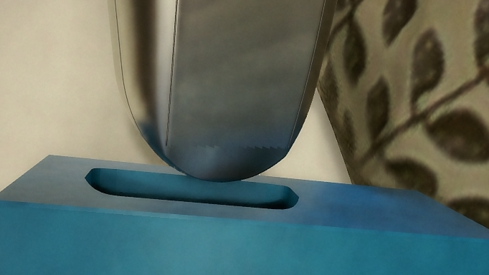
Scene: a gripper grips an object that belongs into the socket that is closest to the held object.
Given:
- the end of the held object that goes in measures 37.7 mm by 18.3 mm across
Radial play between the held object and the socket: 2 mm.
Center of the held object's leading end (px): [213, 175]
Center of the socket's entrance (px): [196, 188]
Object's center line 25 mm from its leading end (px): [227, 37]
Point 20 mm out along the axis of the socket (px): [206, 81]
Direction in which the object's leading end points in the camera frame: [-0.13, 0.91, 0.40]
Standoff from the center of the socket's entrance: 3.0 mm
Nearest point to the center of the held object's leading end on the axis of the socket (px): [197, 172]
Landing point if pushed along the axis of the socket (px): [212, 190]
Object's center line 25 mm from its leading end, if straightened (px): [227, 37]
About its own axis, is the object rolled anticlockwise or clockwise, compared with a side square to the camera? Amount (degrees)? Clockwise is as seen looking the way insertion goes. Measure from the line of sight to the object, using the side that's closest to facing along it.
Anticlockwise, 23 degrees
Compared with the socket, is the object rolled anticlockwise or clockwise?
Anticlockwise
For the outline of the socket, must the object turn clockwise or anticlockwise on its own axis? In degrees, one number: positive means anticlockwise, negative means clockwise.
-17
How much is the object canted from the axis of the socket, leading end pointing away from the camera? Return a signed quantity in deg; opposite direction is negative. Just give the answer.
6
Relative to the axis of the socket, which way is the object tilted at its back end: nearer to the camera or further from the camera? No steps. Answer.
Nearer
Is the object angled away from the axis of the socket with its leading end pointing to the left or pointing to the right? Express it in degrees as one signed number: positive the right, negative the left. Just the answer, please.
0
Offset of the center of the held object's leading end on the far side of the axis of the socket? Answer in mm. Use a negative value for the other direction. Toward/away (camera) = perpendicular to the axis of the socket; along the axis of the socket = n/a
-0.6
